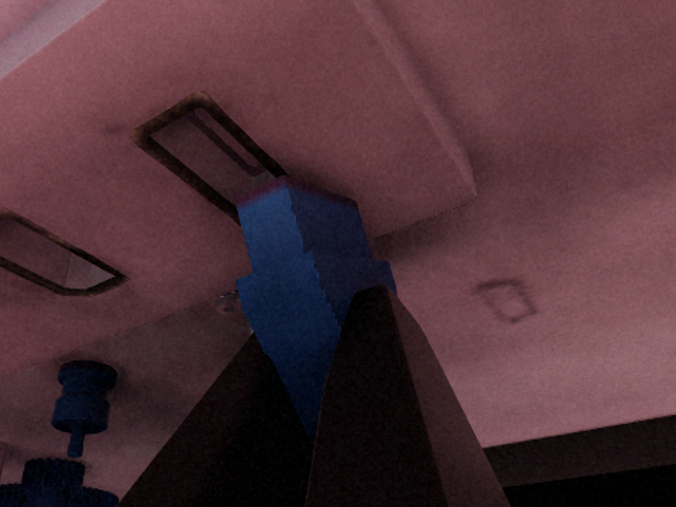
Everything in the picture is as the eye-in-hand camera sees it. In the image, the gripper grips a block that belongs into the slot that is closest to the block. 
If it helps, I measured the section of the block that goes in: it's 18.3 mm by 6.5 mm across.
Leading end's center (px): (300, 199)
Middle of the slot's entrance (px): (229, 171)
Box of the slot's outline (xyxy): [144, 105, 301, 223]
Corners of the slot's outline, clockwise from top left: (144, 137), (201, 105), (301, 201), (250, 223)
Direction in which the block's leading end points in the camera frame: [-0.26, -0.95, 0.15]
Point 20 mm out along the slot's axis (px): (222, 308)
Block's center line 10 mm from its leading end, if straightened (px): (303, 271)
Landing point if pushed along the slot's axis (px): (299, 151)
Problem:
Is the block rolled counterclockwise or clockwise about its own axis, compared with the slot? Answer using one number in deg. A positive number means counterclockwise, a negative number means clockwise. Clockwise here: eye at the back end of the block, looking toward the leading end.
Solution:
0
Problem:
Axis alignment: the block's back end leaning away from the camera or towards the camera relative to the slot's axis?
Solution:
Away
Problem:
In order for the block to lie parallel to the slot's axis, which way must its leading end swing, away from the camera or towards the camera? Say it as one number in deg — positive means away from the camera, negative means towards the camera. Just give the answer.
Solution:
20
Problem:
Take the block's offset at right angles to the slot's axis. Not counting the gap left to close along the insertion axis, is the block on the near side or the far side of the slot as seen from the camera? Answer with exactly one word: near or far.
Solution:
near
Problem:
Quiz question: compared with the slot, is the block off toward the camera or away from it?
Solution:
Toward it
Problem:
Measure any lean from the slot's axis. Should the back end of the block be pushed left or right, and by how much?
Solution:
Left, 15°
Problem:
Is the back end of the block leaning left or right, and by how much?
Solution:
Right, 15°
